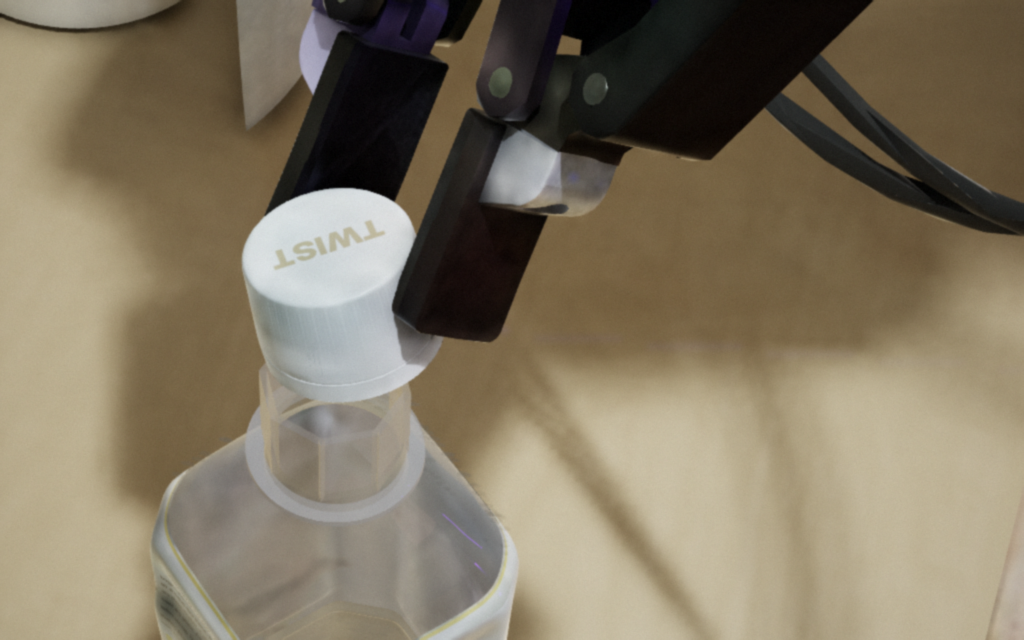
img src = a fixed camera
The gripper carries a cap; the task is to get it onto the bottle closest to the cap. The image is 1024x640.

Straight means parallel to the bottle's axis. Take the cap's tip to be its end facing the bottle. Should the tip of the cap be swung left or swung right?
It should be swung left.
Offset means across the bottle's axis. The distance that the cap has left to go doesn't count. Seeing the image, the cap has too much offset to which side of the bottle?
The right
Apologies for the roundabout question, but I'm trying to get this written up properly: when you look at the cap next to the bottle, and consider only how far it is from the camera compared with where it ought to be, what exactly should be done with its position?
Move it closer to the camera
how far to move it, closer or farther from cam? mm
closer, 3.6 mm
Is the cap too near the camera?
No
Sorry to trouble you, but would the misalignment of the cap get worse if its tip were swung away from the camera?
No
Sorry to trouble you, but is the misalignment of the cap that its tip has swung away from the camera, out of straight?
No
